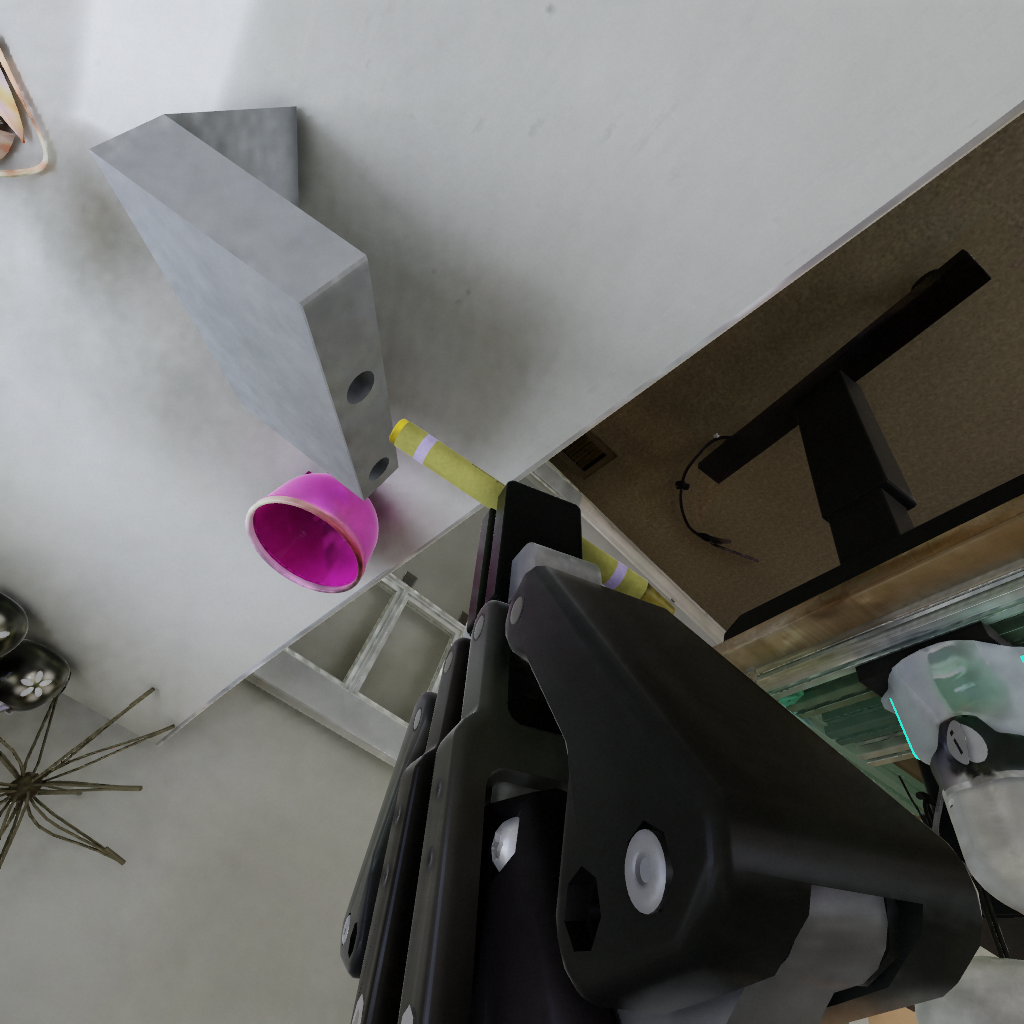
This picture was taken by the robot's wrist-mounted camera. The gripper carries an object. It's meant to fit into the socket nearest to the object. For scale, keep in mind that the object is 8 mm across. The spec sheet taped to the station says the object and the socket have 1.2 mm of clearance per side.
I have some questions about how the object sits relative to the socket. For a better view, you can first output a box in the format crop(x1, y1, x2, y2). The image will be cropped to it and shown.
crop(320, 310, 510, 500)
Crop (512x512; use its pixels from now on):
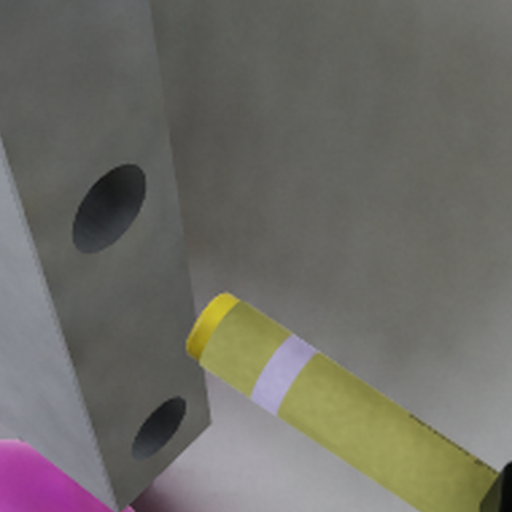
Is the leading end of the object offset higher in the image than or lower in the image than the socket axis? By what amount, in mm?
Lower, 3.3 mm
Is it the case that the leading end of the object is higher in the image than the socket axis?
No
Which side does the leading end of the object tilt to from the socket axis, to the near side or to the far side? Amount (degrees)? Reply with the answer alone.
Near side, 11 deg
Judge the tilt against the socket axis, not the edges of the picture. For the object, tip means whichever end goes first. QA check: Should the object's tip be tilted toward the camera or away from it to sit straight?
The tip should be tilted 11° away from the camera.
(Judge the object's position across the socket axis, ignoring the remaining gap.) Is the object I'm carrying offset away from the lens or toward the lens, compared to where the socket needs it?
It's offset away from the lens.
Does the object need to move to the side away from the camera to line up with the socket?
No
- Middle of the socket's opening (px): (109, 209)
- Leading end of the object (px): (205, 321)
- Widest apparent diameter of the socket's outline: 103 px
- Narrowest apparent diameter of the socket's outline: 54 px
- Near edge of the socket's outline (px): (87, 192)
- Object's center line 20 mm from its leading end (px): (371, 433)
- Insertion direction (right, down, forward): [-0.79, -0.59, 0.14]
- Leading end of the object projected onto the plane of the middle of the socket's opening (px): (100, 243)
